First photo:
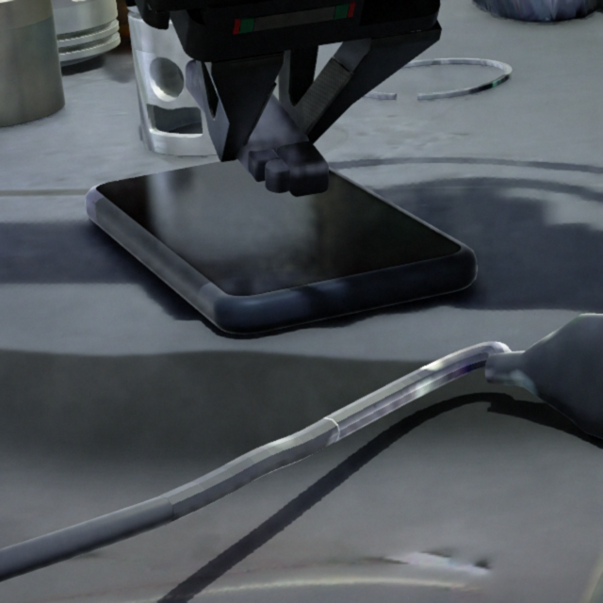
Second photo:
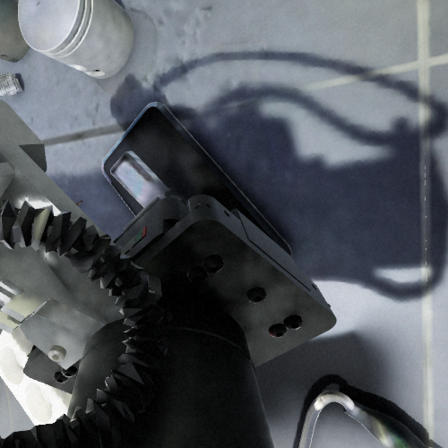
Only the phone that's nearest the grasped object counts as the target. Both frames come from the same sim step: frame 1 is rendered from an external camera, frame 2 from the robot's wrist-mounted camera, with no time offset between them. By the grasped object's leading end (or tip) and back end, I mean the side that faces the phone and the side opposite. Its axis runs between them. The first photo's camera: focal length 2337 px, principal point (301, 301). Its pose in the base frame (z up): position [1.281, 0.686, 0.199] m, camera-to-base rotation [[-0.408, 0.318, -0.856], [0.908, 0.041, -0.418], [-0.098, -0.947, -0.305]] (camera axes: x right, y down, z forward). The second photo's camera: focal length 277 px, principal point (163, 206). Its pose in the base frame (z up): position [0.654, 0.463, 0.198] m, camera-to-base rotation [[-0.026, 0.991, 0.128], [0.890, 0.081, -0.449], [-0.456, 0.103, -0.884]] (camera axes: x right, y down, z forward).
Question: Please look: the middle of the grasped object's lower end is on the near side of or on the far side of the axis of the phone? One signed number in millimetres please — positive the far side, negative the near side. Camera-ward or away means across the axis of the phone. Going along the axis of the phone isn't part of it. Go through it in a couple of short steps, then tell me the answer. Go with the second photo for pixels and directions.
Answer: The second photo: leading end at (163, 201), phone at (181, 205)
The first photo: leading end at (254, 140), phone at (265, 215)
Let g be the gap along the axis, d the offset away from the second photo's camera, and s the offset downward in the second photo
s ≈ -5.9 mm
In the second photo it looks 10.6 mm out along the axis: 0.41 g + 0.91 d + 0.03 s = 10.6
In the first photo it looks 22.6 mm out along the axis: 0.96 g + 0.05 d - 0.26 s = 22.6
Solving: g = 21.8 mm, d = 2.0 mm
Answer: 2.0

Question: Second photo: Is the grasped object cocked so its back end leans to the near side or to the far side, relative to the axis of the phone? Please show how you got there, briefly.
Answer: Leading end at (163, 201)
10 mm back along its center line: (159, 205)
If it were straight, that would be at (156, 202)
The difference has a component of 1.9 px to the near side
At about 1.37 px/mm, that's 1.9 / 1.37 = 1.4 mm
Its back end leans asin(1.4 / 10) = 8° that way, so its leading end points to the far side
Answer: Near side

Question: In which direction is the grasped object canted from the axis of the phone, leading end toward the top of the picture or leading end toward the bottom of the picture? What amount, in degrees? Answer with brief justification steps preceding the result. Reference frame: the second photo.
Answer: Leading end at (163, 201)
10 mm back along its center line: (159, 205)
If it were straight, that would be at (156, 202)
The difference has a component of 3.4 px toward the bottom of the picture
At about 1.56 px/mm, that's 3.4 / 1.56 = 2.2 mm
Its back end leans asin(2.2 / 10) = 13° that way, so its leading end points toward the top of the picture
Answer: Up, 13 degrees

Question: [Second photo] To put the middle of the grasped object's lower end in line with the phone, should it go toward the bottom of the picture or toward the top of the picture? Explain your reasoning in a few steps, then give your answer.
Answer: Leading end at (163, 201), phone at (181, 205)
Gap along the axis ≈ 21.8 mm
Pushed straight on, it lands at (176, 198)
Its miss has a component of 8.0 px toward the top of the picture
Scale that way ≈ 1.35 px/mm
Offset = 8.0 / 1.35 = 5.9 mm
Answer: Down

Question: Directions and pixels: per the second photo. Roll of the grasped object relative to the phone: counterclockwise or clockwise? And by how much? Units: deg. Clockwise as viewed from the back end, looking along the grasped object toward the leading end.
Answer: Clockwise, 1 degree
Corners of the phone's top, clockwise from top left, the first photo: (79, 185), (296, 144), (483, 251), (226, 304)
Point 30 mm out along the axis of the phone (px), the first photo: (254, 117)
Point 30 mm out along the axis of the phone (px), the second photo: (162, 210)
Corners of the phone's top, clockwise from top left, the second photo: (152, 96), (296, 259), (209, 316), (96, 166)
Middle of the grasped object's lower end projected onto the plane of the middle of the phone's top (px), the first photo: (261, 210)

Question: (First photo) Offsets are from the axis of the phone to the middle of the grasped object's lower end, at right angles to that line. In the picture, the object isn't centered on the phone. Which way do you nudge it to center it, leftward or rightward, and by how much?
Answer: Rightward, 0.9 mm

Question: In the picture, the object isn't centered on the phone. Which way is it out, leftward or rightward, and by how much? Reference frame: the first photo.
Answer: Leftward, 0.9 mm

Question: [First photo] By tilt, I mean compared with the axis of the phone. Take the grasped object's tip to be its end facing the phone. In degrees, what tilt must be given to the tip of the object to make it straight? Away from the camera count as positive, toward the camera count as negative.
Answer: -14°

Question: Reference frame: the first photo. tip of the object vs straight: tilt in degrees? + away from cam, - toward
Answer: +14°
